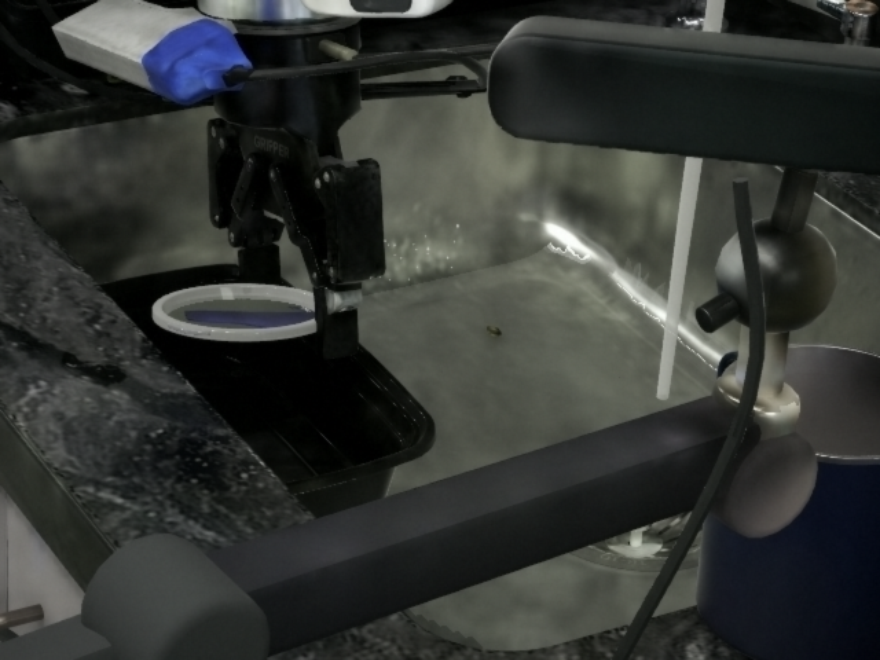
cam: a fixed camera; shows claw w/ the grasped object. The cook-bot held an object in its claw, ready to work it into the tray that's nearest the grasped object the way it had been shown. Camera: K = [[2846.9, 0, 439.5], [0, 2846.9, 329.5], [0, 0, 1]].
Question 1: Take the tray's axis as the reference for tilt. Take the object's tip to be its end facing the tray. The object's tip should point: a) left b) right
a

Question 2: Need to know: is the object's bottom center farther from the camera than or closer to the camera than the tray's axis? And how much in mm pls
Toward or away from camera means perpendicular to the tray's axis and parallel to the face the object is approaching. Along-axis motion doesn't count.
10.7 mm farther

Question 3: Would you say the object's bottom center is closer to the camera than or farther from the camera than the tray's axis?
farther

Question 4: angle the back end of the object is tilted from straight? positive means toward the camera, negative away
-13°
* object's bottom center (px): (247, 320)
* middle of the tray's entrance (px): (226, 370)
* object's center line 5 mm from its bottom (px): (247, 310)

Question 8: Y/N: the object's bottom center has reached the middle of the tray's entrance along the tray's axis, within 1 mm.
no
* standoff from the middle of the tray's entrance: 24.0 mm
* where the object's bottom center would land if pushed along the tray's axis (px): (246, 361)
